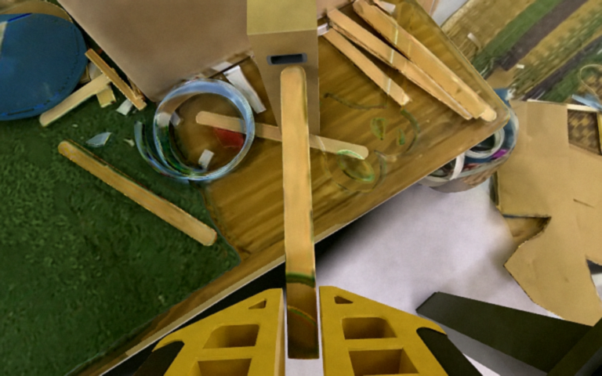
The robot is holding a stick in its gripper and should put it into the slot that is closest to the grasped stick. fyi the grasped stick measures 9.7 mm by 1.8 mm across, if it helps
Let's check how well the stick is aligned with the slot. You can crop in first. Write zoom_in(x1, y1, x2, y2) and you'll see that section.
zoom_in(220, 20, 350, 150)
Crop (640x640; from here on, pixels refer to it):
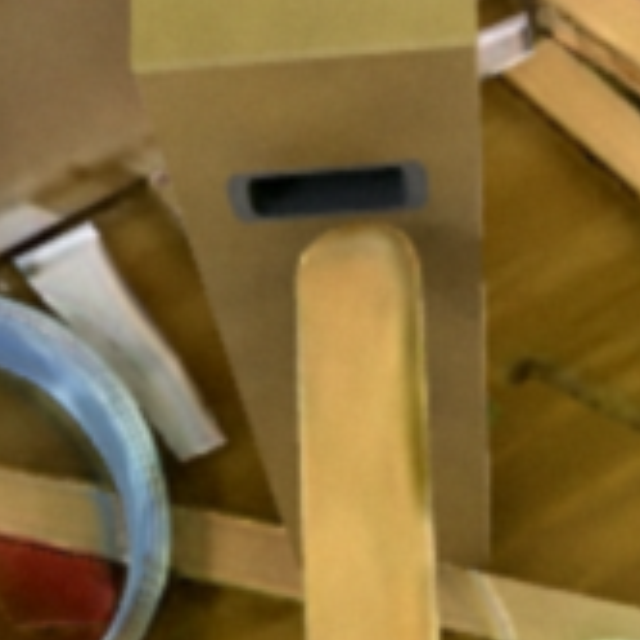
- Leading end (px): (356, 226)
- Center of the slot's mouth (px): (328, 192)
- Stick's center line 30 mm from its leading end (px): (369, 587)
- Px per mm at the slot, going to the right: 12.7
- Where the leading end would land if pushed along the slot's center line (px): (355, 187)
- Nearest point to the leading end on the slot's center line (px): (329, 231)
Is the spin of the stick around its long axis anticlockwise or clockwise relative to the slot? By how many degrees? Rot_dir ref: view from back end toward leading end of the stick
Anticlockwise, 5.8 degrees
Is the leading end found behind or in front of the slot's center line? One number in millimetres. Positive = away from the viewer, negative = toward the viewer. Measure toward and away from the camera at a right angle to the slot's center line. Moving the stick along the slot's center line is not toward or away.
-0.5
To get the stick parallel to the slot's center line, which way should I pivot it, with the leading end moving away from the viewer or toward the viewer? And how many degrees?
Away, 0.3 degrees
